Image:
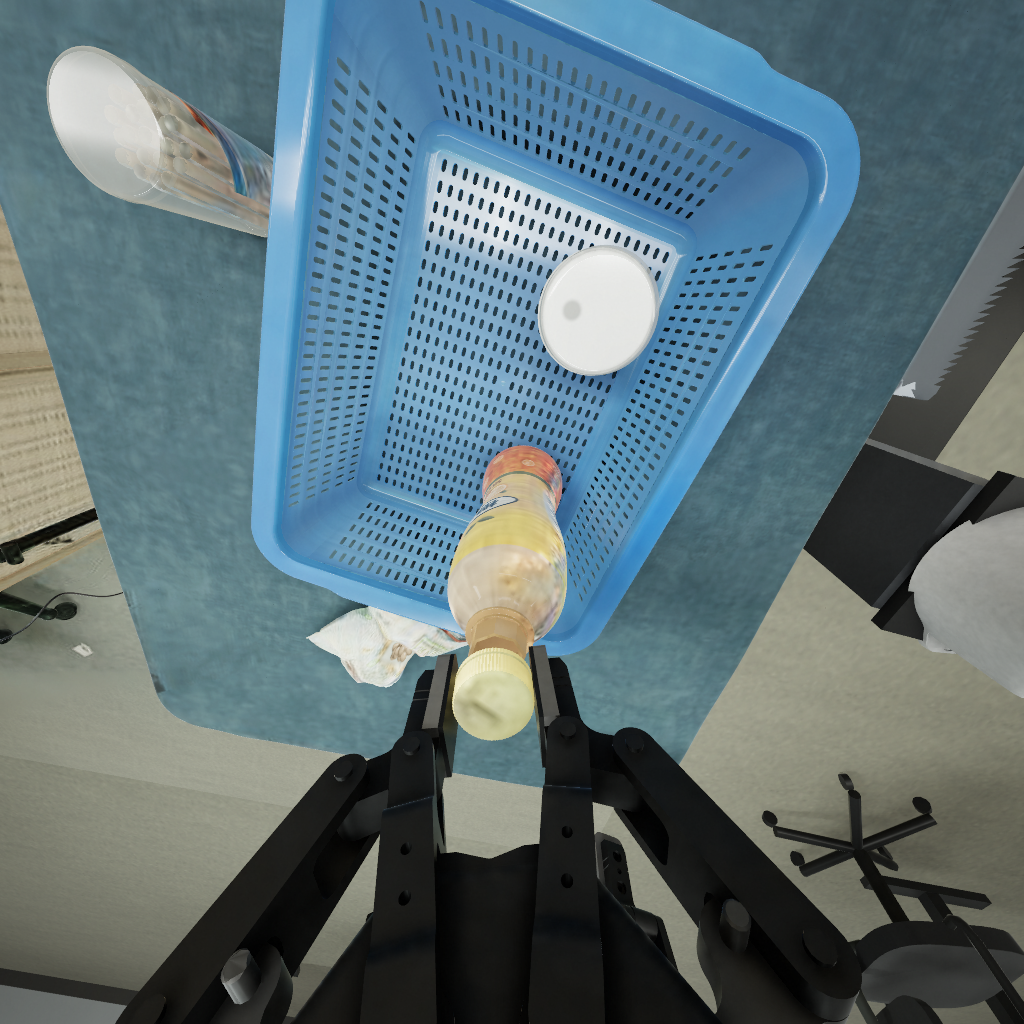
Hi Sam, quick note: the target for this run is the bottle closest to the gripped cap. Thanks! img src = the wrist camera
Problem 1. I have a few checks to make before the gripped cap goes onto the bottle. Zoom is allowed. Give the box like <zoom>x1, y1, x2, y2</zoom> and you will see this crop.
<zoom>410, 610, 550, 750</zoom>
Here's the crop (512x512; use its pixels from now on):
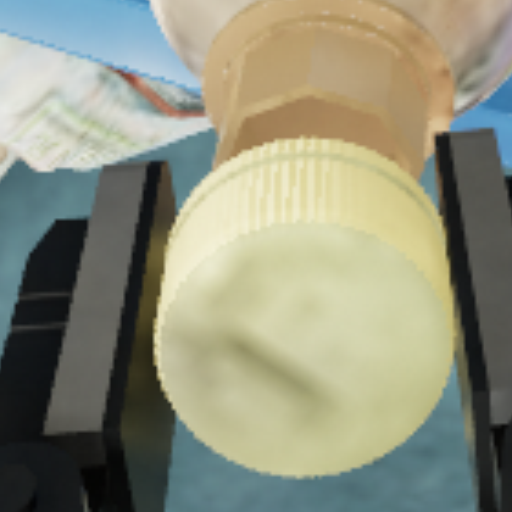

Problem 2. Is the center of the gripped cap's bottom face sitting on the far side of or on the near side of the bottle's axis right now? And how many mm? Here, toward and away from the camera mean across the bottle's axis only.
near side, 2 mm

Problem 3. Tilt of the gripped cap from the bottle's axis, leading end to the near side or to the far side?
far side

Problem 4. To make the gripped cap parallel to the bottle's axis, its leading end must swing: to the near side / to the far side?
near side

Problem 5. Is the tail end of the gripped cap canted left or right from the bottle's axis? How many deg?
right, 4°

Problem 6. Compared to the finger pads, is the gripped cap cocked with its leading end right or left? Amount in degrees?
0°

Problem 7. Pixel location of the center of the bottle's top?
(316, 168)

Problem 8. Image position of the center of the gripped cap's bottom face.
(308, 265)

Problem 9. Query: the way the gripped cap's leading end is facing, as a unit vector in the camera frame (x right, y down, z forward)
[-0.04, -0.20, 0.98]

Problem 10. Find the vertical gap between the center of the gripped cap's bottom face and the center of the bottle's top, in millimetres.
16 mm

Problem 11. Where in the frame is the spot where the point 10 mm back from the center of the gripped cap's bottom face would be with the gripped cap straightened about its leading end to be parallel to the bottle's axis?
(298, 346)

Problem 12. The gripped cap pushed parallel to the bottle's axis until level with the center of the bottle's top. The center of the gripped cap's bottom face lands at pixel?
(322, 157)

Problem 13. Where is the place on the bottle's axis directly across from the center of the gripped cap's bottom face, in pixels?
(302, 277)
